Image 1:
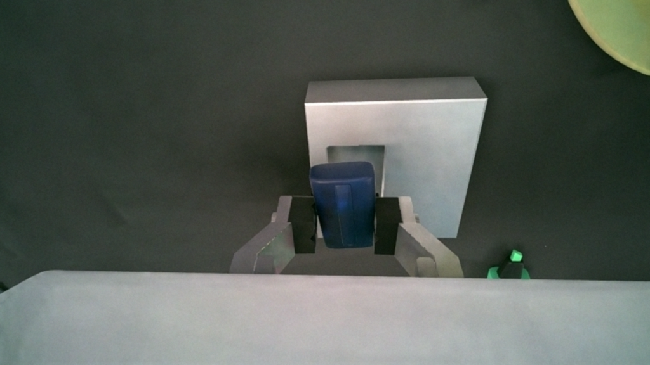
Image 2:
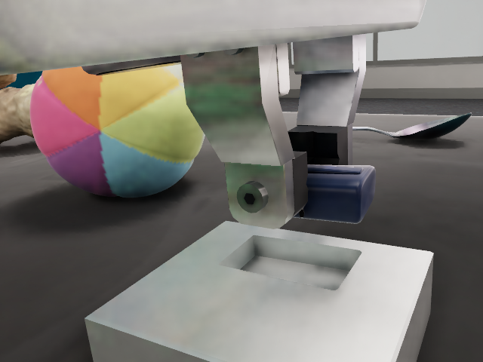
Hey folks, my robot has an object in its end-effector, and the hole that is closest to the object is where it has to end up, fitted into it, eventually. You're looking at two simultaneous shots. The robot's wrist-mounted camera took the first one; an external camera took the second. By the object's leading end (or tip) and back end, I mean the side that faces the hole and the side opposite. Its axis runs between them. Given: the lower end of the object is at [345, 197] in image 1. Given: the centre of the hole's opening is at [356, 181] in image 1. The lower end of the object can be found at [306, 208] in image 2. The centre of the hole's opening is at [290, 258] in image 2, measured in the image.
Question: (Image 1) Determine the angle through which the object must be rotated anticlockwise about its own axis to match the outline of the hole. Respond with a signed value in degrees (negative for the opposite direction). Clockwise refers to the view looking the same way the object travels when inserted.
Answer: -4

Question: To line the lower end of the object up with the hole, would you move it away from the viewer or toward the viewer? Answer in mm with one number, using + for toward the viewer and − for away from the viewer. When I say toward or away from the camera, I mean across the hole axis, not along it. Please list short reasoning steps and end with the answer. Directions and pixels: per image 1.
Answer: Image 1: leading end at [345, 197], hole at [356, 181]
Image 2: leading end at [306, 208], hole at [290, 258]
Let g be the gap along the axis, d the offset away from image 1's camera, and s the offset to the right in image 1
s ≈ -4.6 mm
In image 1 it looks 6.4 mm out along the axis: 0.61 g + 0.79 d + 0.02 s = 6.4
In image 2 it looks 15.3 mm out along the axis: 0.89 g + 0.2 d - 0.41 s = 15.3
Solving: g = 16.0 mm, d = -4.1 mm
Final answer: -4.1

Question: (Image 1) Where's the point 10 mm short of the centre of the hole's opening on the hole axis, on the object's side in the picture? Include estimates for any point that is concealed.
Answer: [356, 195]

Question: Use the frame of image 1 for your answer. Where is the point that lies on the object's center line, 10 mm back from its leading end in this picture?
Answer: [345, 213]

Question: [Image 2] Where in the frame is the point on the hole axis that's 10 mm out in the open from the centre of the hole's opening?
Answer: [288, 229]

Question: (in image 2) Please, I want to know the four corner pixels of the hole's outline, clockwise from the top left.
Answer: [216, 265], [255, 233], [363, 250], [336, 291]

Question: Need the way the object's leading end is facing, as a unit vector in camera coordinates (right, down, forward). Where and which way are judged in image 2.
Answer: [0.07, 0.95, 0.29]

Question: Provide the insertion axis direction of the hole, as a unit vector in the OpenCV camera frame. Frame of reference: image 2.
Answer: [0.08, 0.95, 0.29]

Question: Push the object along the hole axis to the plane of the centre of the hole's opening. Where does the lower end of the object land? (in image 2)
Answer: [308, 254]

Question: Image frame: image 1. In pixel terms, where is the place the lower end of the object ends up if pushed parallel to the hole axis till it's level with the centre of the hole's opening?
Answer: [345, 174]

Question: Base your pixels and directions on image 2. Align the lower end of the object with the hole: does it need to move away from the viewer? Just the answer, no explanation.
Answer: No

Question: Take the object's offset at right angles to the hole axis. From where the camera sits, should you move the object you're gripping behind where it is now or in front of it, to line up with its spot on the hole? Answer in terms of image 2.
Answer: In front

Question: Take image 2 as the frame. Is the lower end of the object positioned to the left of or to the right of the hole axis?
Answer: Right

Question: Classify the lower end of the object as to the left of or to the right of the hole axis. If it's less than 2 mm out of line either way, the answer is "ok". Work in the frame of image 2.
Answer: Right
